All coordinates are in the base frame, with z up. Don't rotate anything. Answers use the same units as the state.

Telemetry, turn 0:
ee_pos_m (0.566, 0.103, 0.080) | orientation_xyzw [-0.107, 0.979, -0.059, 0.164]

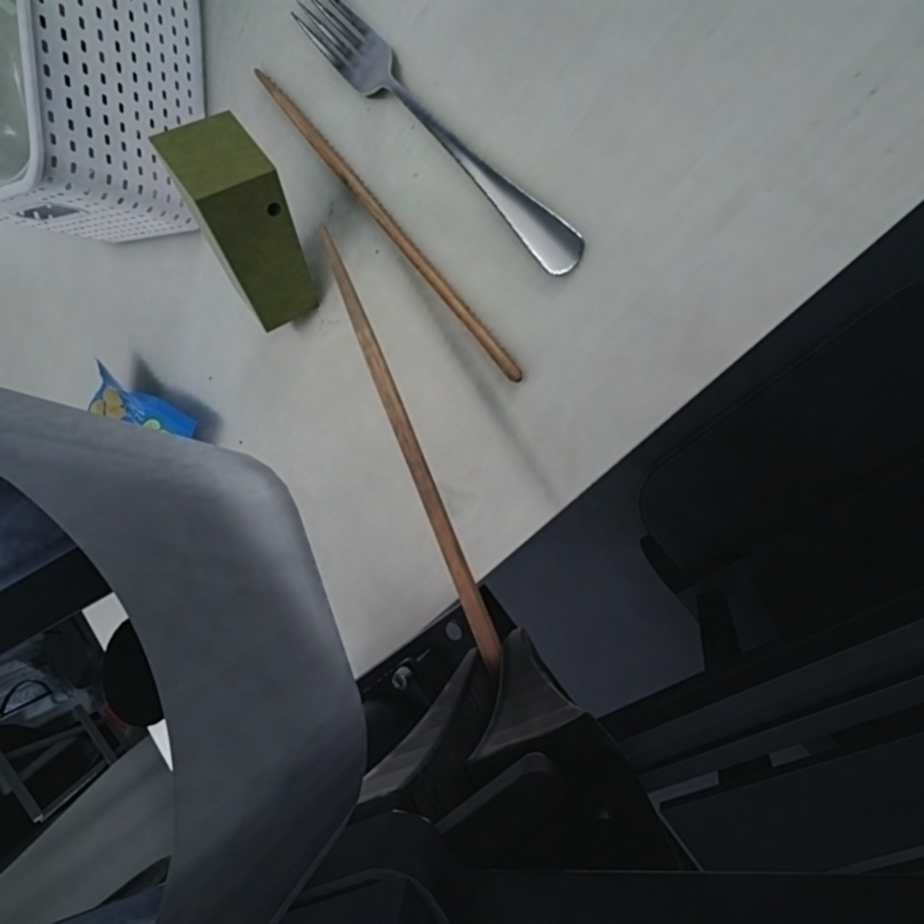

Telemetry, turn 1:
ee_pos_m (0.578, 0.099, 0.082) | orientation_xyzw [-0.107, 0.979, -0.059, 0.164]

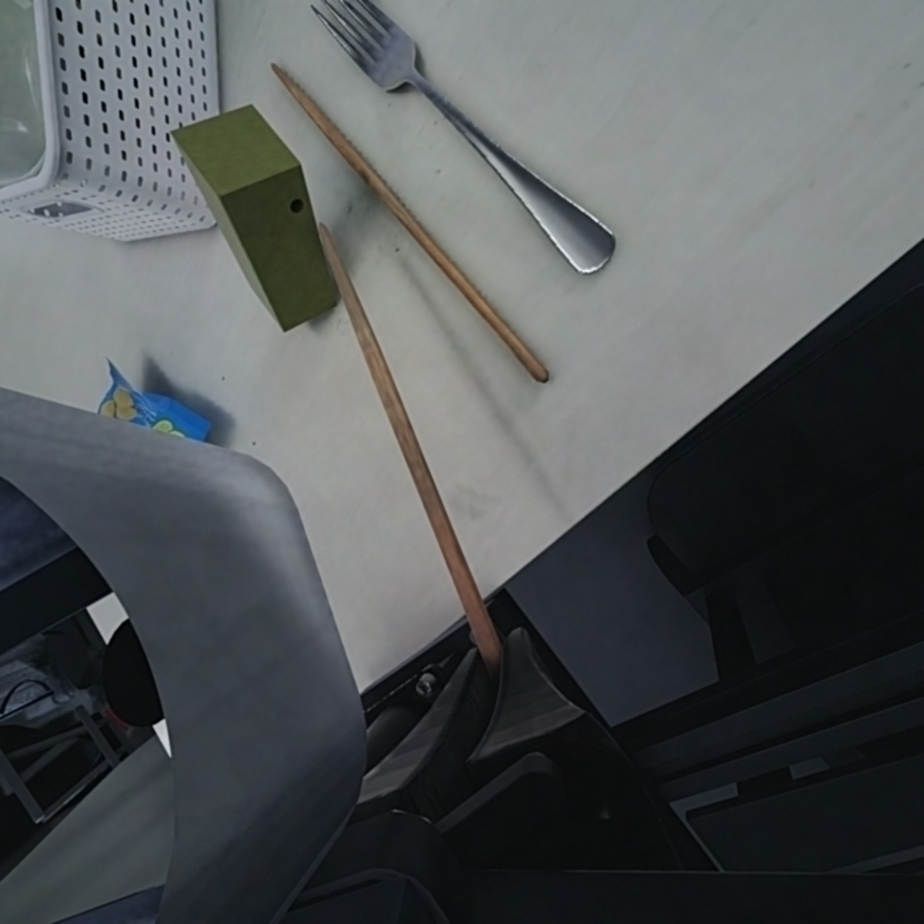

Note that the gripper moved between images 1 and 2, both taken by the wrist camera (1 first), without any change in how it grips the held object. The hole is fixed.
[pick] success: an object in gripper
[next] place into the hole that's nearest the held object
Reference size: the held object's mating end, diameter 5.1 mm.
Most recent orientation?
[-0.107, 0.979, -0.059, 0.164]

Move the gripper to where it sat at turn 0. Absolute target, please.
(0.566, 0.103, 0.080)
